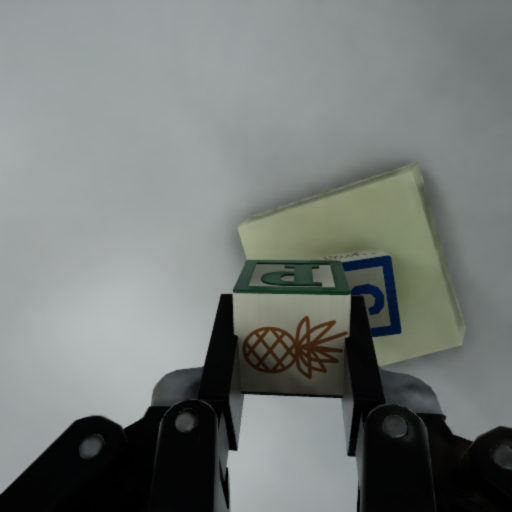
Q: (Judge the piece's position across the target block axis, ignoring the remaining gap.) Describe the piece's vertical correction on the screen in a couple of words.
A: Move it down

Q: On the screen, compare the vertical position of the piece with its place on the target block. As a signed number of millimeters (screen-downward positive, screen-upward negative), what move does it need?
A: +3.1 mm

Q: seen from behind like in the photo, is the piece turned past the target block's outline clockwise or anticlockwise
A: clockwise

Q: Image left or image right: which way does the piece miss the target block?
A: Image left

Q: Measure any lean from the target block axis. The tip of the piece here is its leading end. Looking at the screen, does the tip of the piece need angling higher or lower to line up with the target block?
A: Lower

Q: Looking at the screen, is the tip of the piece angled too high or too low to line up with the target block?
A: Too high
